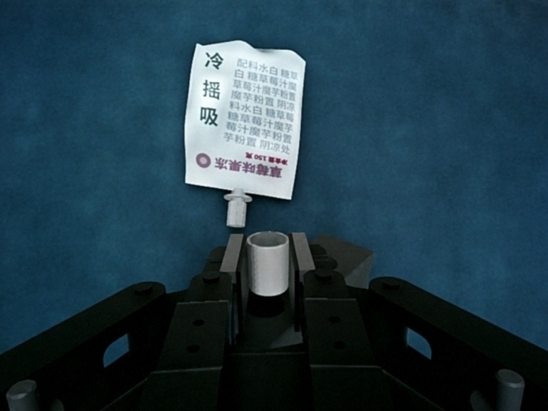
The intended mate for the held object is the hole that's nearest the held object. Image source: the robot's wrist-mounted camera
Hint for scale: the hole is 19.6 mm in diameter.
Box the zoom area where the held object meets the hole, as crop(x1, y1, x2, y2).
crop(200, 190, 380, 370)
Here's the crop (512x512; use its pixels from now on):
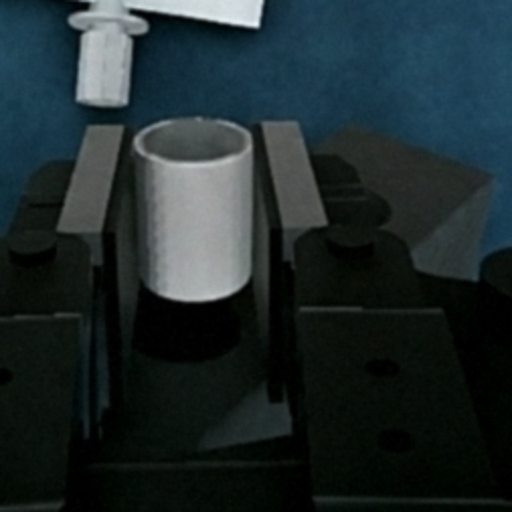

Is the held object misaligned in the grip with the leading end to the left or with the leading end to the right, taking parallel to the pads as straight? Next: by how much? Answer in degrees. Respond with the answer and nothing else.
1 deg left

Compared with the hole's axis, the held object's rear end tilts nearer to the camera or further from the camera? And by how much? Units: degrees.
1 deg further

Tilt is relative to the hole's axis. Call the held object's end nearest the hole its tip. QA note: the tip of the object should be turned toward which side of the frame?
Left

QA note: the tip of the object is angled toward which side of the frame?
Right

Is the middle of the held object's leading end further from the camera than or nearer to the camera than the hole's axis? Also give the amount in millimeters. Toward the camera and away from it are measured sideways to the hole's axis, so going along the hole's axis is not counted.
6 mm nearer

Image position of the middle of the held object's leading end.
(195, 273)

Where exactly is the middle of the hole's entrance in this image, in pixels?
(177, 322)

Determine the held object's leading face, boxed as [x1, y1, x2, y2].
[139, 246, 250, 302]

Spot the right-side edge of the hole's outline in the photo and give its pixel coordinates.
(242, 330)

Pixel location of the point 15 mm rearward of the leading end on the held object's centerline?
(194, 176)

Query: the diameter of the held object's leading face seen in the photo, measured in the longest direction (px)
111

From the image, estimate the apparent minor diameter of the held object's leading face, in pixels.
56

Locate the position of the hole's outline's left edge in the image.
(112, 313)

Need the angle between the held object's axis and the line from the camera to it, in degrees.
60

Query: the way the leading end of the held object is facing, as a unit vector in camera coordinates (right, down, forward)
[0.01, 0.95, 0.32]

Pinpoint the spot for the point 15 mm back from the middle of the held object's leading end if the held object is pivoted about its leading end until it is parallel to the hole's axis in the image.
(207, 178)

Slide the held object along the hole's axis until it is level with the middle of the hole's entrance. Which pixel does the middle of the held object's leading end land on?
(185, 348)

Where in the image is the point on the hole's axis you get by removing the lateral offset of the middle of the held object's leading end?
(186, 249)
